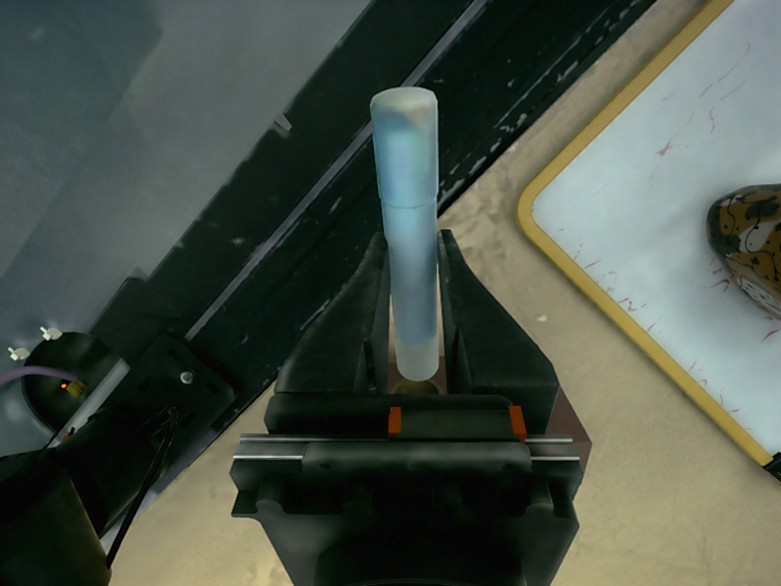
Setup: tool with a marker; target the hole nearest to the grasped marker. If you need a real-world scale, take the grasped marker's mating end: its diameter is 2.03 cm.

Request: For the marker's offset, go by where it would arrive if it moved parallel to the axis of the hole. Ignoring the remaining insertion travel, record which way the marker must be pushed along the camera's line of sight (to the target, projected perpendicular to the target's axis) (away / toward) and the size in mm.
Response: Toward, 2 mm

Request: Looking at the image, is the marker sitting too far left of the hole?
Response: No

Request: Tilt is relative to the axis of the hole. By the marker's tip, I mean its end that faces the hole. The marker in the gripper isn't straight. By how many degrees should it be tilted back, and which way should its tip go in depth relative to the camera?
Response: 4°, tip toward the camera
